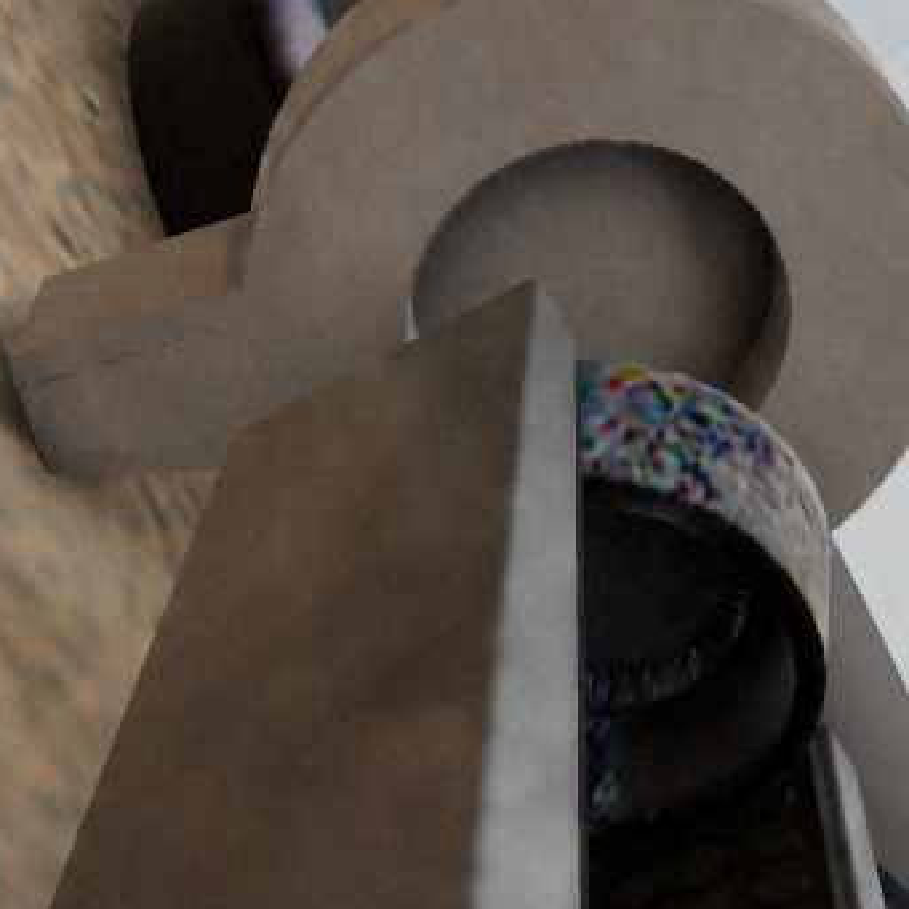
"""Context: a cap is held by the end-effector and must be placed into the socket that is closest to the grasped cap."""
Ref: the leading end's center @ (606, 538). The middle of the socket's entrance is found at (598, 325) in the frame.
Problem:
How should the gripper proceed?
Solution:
Tilt the cap's back end 11 degrees right and 5 degrees to the near side, pivoting on its leading end. Move the cap 2 mm right and 1 mm to the near side. Then push it straight in.
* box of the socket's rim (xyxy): [406, 139, 790, 493]
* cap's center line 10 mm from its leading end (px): (590, 637)
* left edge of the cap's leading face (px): (391, 547)
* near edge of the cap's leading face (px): (572, 350)
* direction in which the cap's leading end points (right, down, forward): [0.15, -0.58, 0.80]
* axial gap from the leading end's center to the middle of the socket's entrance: 29 mm
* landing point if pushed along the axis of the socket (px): (578, 345)
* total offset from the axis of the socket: 2 mm
